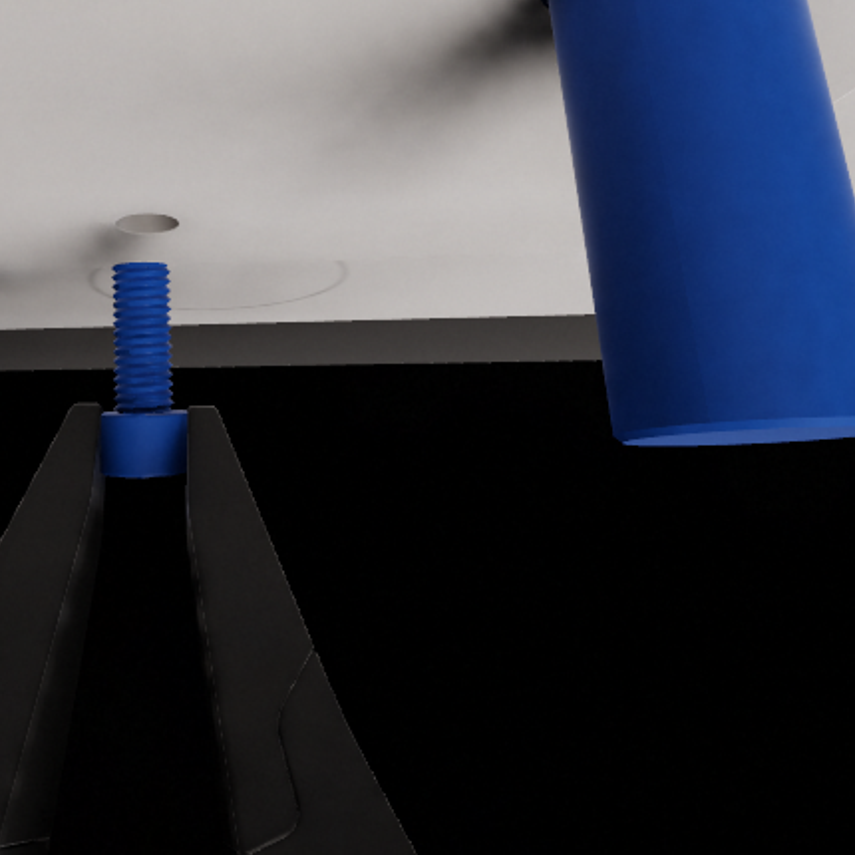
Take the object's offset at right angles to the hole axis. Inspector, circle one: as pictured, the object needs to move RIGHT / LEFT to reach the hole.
Right

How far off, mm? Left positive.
1 mm

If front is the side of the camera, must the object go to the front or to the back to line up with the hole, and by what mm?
To the back, 3 mm.

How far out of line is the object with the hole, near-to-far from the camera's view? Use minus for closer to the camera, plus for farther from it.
-3 mm

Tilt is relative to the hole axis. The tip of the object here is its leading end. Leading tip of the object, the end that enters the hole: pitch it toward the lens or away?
Away
